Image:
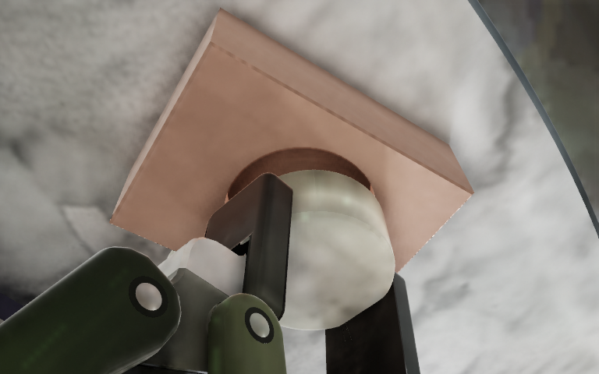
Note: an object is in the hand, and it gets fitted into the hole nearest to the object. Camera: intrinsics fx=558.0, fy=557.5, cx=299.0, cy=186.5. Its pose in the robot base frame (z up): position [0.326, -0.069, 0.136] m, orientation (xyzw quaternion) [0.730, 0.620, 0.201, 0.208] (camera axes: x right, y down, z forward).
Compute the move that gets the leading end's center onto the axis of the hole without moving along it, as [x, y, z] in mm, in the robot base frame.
[-4.5, -1.8, 0.0]
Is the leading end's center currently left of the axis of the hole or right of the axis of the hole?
Right
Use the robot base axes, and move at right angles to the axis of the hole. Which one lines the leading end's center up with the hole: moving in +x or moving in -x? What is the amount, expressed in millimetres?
-x, 5 mm
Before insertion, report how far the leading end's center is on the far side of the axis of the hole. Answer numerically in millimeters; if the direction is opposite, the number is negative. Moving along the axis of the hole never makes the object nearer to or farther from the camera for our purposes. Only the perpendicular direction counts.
4
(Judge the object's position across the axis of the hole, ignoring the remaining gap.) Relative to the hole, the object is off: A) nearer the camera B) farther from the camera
B
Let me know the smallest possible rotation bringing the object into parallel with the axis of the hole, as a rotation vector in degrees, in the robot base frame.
[0, -1, 0]
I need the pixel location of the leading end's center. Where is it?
[310, 231]
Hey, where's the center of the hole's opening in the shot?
[300, 213]
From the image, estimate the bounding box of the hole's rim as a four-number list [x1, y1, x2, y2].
[224, 147, 375, 269]
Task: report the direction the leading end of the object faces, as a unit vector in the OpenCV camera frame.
[-0.04, -0.57, 0.82]
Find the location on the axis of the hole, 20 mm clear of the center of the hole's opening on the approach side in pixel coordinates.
[303, 267]
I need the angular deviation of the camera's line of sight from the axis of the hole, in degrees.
36°
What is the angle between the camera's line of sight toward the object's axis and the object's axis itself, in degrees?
39°
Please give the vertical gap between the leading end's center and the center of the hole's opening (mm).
2 mm
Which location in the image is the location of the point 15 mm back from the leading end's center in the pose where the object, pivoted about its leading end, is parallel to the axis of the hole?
[314, 272]
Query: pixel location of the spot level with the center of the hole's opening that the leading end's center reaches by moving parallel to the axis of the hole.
[310, 226]
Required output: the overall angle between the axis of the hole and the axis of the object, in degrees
1°
